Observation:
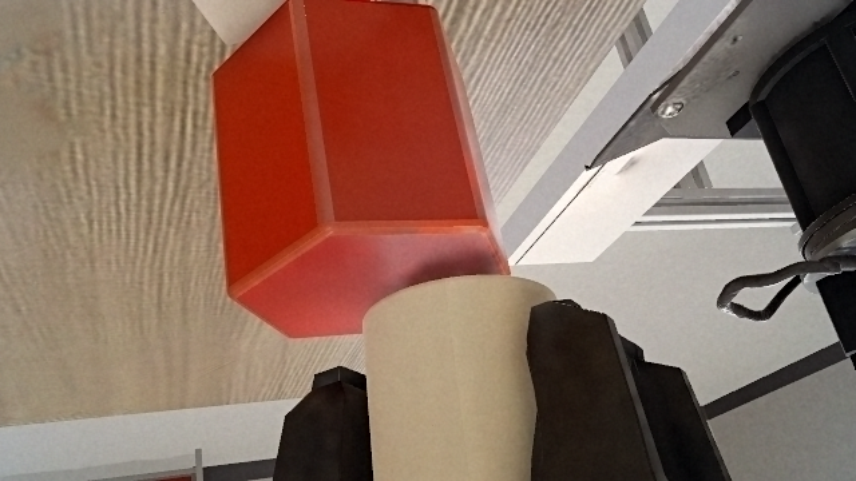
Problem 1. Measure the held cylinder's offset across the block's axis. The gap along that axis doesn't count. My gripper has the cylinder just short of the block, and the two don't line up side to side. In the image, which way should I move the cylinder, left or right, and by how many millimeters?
Left, 11.0 mm
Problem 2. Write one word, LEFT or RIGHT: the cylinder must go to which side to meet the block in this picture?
LEFT
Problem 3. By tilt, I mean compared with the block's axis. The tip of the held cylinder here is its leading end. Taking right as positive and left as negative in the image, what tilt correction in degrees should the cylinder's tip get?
-4°
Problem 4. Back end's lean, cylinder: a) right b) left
b
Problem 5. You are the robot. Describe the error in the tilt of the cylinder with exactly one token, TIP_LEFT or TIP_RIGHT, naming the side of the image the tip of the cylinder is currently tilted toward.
TIP_RIGHT
